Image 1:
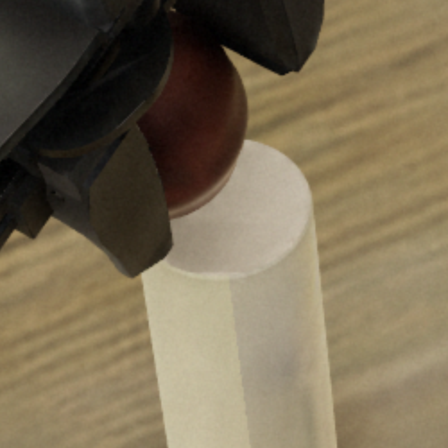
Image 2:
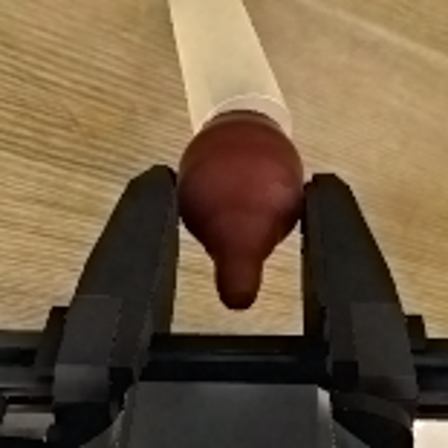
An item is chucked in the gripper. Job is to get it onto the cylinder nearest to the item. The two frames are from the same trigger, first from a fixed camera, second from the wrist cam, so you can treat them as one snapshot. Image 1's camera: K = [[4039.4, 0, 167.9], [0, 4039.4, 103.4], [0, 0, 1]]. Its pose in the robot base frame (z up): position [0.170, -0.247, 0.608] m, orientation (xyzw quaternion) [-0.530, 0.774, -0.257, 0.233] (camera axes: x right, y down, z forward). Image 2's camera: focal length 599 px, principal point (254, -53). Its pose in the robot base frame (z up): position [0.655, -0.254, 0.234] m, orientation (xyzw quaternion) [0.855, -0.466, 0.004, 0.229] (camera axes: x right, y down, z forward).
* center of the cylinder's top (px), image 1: (222, 204)
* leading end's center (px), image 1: (162, 152)
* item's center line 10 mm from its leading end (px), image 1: (149, 121)
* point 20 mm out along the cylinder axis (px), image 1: (212, 125)
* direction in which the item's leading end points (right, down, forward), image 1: [0.22, 0.49, 0.84]
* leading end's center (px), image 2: (241, 146)
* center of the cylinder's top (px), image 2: (245, 137)
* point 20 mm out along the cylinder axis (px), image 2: (261, 187)
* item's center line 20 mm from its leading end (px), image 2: (240, 204)
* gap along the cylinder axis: 12 mm
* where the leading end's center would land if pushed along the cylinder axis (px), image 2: (233, 117)
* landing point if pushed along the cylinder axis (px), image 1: (169, 200)
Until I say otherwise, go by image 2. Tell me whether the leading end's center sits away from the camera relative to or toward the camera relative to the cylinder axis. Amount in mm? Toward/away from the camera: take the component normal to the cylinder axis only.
9 mm toward
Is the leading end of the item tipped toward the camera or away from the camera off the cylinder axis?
away
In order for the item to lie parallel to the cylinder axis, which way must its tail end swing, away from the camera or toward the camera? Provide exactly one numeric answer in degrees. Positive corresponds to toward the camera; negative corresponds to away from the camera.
-3
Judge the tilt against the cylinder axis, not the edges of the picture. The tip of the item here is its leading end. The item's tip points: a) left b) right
b
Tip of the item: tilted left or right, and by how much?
Right by 12°
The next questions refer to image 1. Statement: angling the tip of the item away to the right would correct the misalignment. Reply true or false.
false
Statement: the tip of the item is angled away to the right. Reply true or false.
true
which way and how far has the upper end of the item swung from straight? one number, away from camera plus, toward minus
-9°
